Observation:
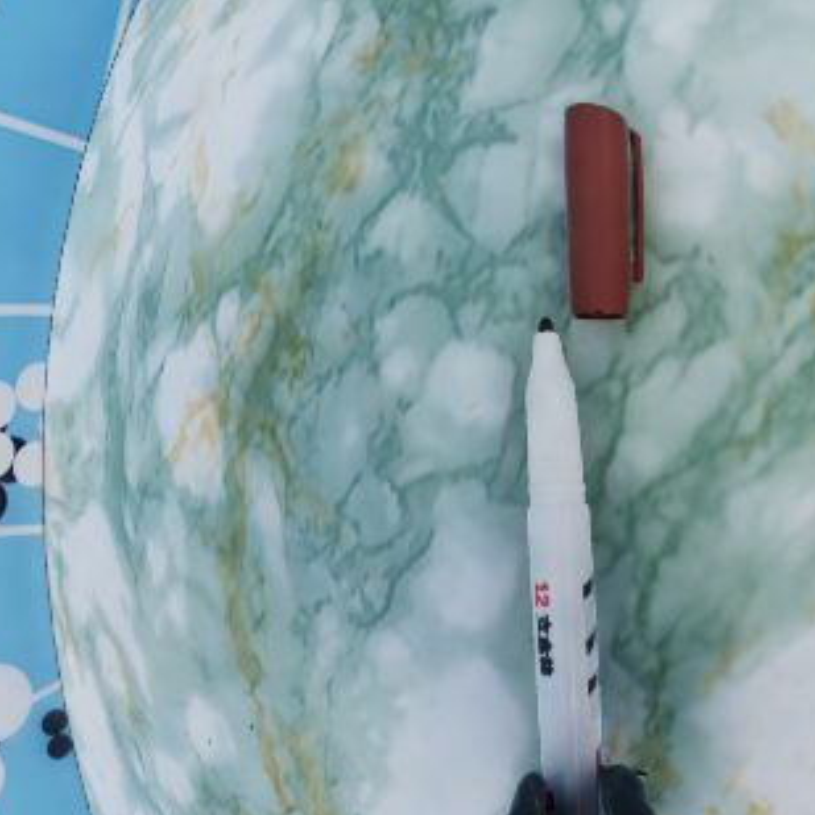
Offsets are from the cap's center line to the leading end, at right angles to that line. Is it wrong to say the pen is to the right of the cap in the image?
Yes

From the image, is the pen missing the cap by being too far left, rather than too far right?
Yes

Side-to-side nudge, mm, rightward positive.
10 mm

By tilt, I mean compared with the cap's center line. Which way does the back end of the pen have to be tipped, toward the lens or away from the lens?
Away from the lens

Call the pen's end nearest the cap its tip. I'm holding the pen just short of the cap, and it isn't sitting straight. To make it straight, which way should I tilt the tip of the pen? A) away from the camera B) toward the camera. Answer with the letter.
B

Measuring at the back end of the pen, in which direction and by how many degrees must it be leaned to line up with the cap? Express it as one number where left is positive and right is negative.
+4°

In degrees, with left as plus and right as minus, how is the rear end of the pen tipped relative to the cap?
-4°

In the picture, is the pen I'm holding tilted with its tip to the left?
Yes
